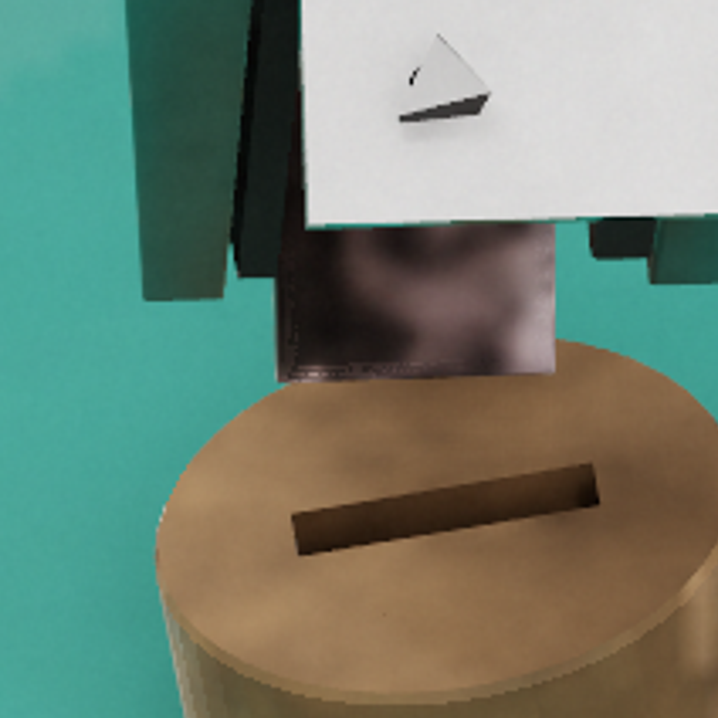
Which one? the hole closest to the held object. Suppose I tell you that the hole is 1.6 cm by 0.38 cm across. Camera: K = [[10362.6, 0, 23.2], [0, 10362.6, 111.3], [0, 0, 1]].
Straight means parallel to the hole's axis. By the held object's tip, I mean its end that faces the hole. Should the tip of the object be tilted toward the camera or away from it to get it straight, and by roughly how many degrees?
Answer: Away from the camera, 19.8°
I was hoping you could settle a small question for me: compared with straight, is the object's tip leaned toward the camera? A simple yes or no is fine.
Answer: Yes
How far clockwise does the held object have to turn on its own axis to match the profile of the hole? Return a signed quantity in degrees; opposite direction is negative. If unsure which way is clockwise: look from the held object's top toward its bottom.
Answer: 1.6
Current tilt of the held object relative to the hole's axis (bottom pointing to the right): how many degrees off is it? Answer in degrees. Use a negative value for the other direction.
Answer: -9.1
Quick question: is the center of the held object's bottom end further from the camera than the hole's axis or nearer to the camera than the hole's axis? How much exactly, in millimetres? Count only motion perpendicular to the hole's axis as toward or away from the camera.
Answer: 5.2 mm further
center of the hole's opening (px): (445, 509)
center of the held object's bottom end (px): (414, 373)
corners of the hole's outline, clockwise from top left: (290, 513), (592, 462), (600, 505), (296, 557)
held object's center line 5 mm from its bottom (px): (413, 281)
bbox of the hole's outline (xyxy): [290, 462, 600, 557]
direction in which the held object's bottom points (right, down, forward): [0.02, 0.97, 0.25]
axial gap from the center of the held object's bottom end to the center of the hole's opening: 5.2 mm
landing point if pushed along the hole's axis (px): (428, 451)
